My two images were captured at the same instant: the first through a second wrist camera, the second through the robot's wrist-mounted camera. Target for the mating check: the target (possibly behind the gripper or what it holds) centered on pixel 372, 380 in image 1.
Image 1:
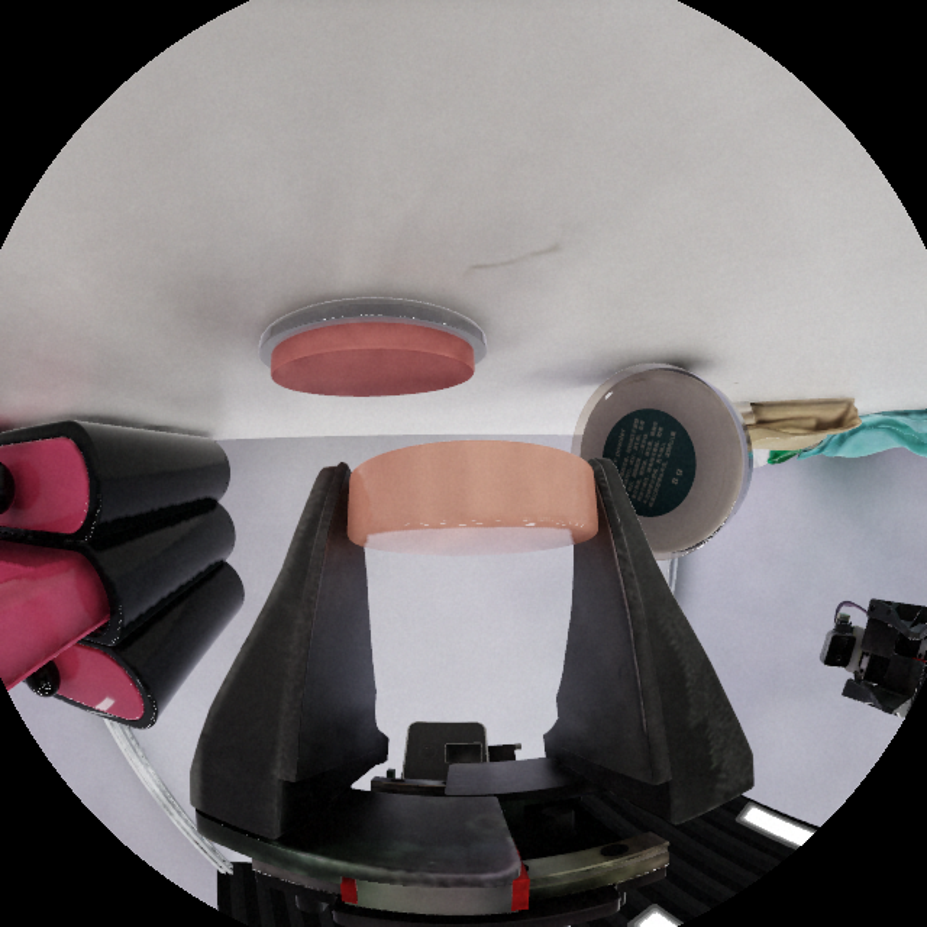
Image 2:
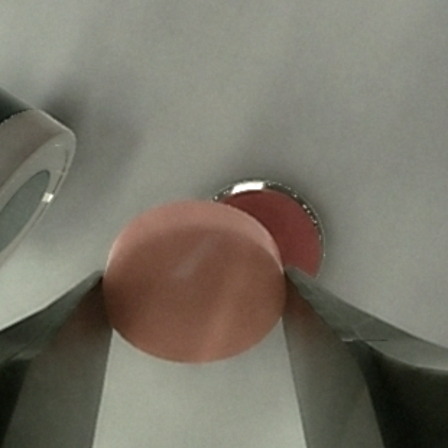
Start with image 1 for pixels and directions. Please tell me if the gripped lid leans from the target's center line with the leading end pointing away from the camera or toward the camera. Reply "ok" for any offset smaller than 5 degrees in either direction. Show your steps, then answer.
If it were straight, the gripped lid would be seen about 95° from end-on
It's seen about 74° from end-on
Its tail end leans 95 - 74 = 21° toward the camera, so its leading end points away from the camera
So: away
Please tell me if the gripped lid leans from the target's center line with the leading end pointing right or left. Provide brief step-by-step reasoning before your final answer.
Leading end at [471, 487]
10 mm back along its center line: [472, 530]
If it were straight, that would be at [473, 529]
The difference has a component of 2.5 px left
At about 4.3 px/mm, that's 2.5 / 4.3 = 0.6 mm
Its tail end leans asin(0.6 / 10) = 3° that way, so its leading end points right
So: right
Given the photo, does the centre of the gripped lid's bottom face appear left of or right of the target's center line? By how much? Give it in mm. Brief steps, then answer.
Leading end at [471, 487], target at [372, 380]
Gap along the axis ≈ 26.1 mm
Pushed straight on, it lands at [468, 376]
Its miss has a component of 96.4 px right
Scale that way ≈ 4.25 px/mm
Offset = 96.4 / 4.25 = 22.7 mm
So: right, 22.7 mm
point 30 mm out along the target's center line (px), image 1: [375, 506]
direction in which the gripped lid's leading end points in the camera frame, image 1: [-0.01, -0.94, 0.34]
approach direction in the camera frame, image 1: [-0.03, -1.00, -0.02]
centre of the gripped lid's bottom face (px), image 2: [195, 274]
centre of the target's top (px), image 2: [257, 254]
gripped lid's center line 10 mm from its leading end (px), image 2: [194, 295]
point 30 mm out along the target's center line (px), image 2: [266, 279]
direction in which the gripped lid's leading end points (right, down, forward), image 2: [-0.03, -0.53, 0.85]
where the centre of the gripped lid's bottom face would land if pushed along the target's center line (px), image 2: [197, 252]
